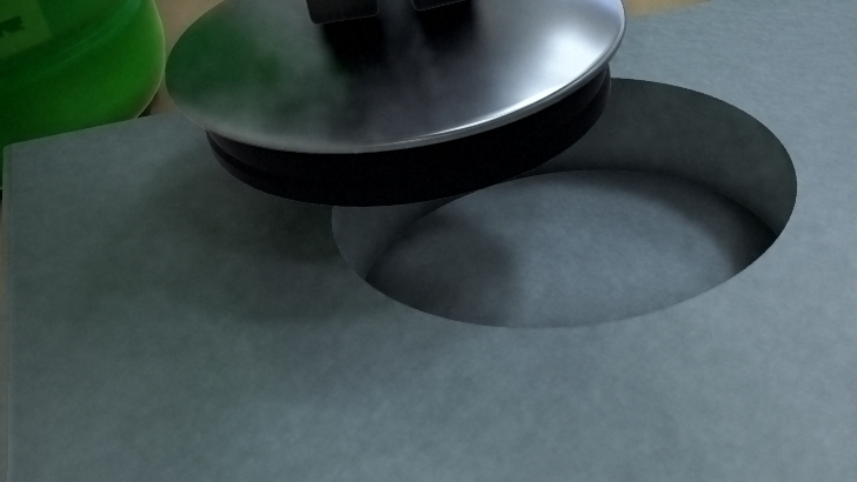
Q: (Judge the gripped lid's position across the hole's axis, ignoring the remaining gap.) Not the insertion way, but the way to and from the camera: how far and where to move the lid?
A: 6.9 mm closer to the camera

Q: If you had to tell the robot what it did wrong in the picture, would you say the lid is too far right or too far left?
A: I'd say it's too far left.

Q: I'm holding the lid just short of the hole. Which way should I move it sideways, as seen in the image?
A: Right.
